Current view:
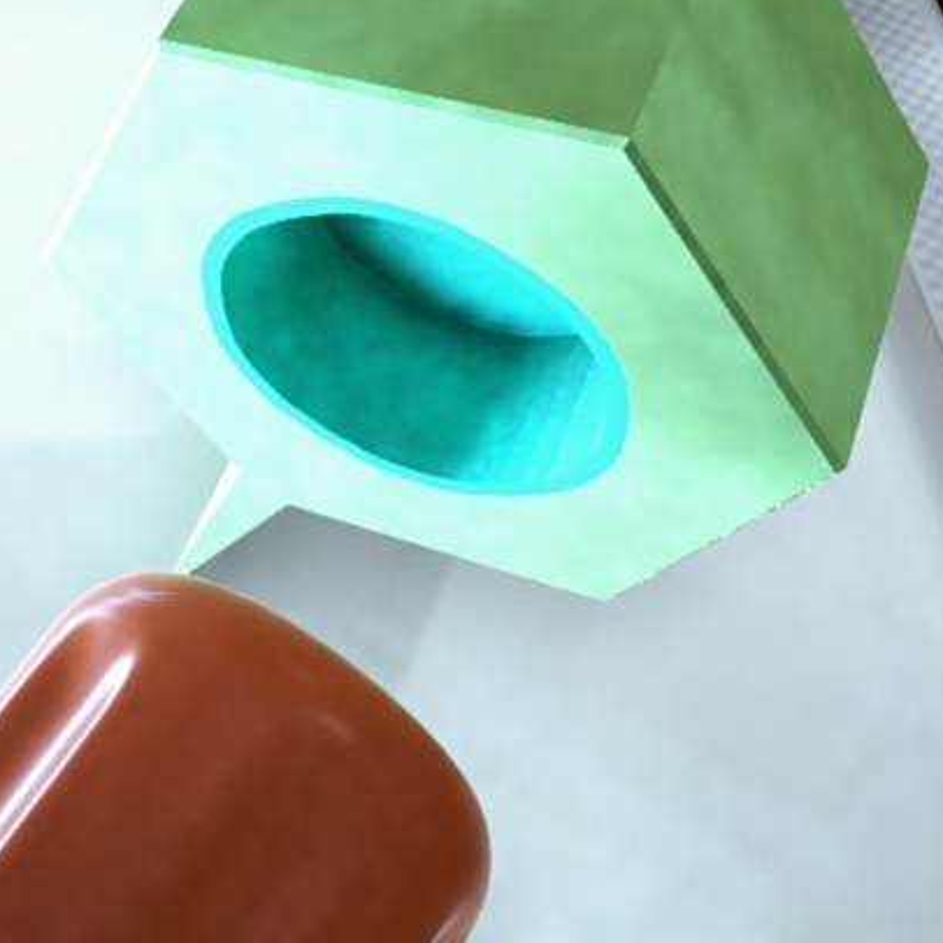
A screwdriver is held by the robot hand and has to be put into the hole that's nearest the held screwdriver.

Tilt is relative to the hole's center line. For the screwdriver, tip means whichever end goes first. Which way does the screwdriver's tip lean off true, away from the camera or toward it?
Toward

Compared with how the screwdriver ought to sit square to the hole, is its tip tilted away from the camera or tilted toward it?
Toward it

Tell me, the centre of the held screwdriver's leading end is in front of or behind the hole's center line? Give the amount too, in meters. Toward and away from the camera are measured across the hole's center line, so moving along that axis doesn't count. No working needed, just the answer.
0.0103 m in front

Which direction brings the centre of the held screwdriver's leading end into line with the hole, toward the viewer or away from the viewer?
away
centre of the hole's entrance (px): [407, 358]
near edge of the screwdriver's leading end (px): [338, 636]
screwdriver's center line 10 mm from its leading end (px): [217, 833]
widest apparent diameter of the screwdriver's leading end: 448 px
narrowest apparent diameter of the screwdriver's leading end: 115 px
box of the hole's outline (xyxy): [220, 212, 607, 483]
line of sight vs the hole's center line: 57 degrees
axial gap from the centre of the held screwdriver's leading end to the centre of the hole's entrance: 0.0322 m
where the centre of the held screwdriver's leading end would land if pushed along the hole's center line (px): [486, 308]
